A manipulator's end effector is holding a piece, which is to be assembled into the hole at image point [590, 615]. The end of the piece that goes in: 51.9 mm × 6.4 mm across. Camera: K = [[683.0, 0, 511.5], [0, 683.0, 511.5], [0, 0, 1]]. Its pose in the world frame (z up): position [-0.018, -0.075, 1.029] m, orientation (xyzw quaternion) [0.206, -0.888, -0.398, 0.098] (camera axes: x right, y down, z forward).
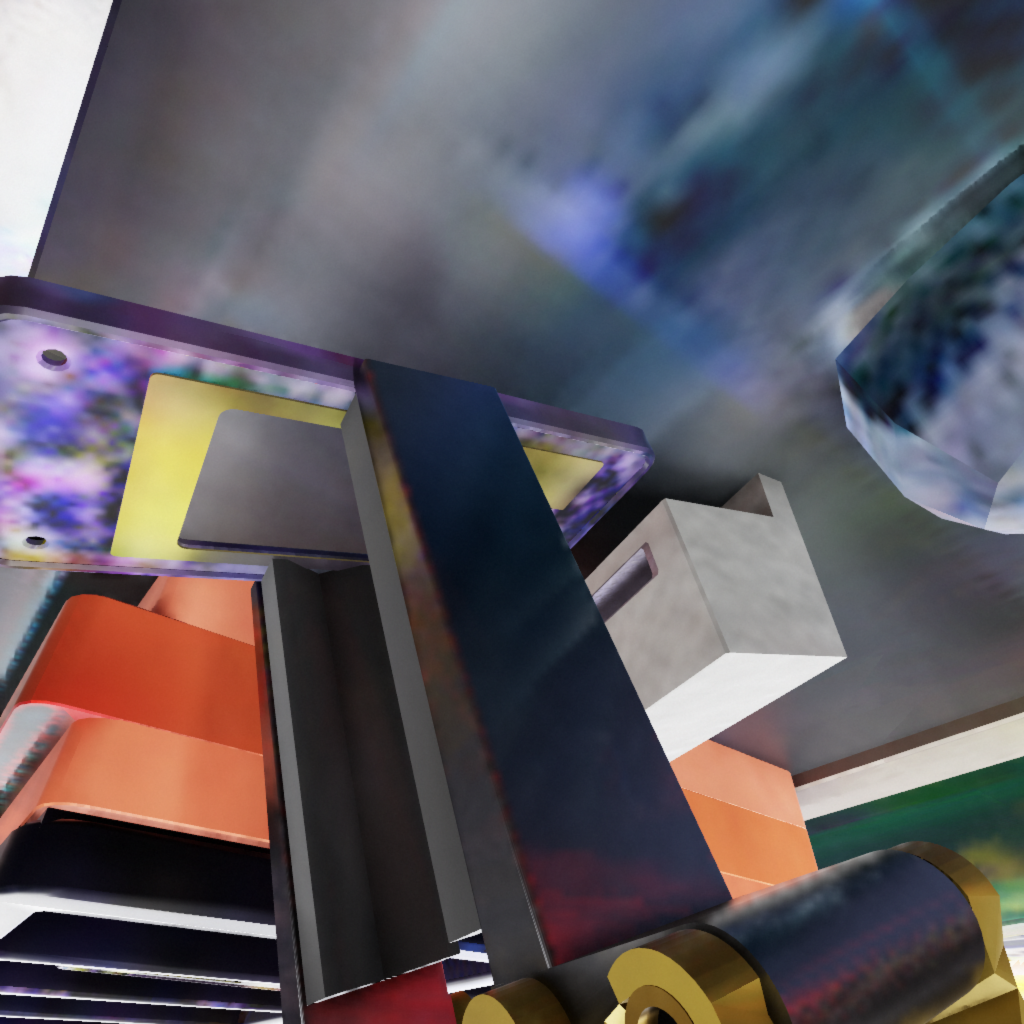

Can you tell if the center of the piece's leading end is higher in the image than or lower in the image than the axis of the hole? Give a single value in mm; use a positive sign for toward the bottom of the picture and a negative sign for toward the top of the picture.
-22
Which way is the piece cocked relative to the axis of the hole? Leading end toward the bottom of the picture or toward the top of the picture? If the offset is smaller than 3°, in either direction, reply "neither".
neither
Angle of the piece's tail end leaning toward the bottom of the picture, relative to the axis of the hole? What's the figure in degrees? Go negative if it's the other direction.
1.1
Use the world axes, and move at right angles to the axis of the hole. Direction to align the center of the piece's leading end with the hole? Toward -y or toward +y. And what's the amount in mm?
+y, 41 mm
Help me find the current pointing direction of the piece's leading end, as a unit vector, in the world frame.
[-0.96, 0.06, -0.28]
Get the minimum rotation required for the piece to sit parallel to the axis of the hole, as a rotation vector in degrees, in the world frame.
[-1, 4, 4]
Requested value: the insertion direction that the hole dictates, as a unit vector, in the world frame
[-0.98, 0.00, -0.21]
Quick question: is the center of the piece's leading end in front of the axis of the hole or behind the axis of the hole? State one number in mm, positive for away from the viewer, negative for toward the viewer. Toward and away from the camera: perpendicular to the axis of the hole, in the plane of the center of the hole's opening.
-34
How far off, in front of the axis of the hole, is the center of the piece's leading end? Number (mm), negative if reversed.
34
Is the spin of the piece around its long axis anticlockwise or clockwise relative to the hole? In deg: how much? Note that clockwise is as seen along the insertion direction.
anticlockwise, 0.2°
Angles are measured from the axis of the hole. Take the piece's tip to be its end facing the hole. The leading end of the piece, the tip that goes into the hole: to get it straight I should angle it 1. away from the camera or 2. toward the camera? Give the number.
2
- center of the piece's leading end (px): [583, 521]
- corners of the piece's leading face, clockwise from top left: [649, 434], [662, 459], [529, 593], [521, 570]
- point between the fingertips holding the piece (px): [360, 502]
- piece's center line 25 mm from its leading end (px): [484, 508]
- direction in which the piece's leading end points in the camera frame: [0.83, 0.11, 0.55]
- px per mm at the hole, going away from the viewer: 2.1
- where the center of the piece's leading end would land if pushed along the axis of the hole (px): [683, 535]
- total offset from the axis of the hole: 41 mm
